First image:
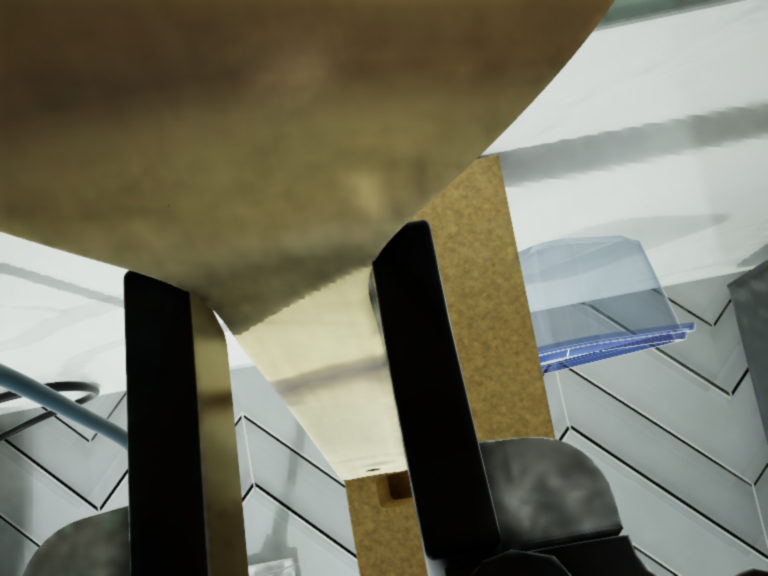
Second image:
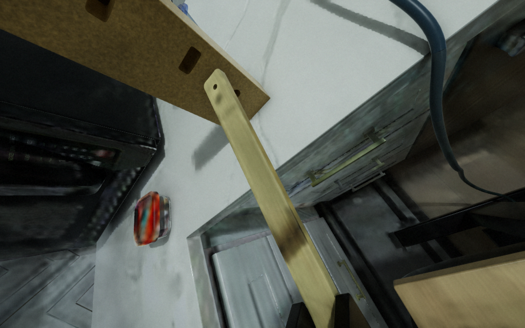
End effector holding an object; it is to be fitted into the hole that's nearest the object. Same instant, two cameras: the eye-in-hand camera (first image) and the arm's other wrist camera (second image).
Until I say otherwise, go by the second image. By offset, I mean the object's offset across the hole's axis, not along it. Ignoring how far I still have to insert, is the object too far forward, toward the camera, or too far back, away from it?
It's too far back.

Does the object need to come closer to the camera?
Yes.

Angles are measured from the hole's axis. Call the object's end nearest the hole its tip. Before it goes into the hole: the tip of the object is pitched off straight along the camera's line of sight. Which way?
Toward the lens

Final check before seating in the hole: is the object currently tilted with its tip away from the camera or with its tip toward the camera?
It is tilted with its tip 10.6° toward the camera.

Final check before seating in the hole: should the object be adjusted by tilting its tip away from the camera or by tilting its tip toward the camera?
It should be adjusted by tilting its tip 10.6° away from the camera.

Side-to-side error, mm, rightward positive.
13 mm

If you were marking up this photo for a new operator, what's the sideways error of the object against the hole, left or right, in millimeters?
Right, 13 mm
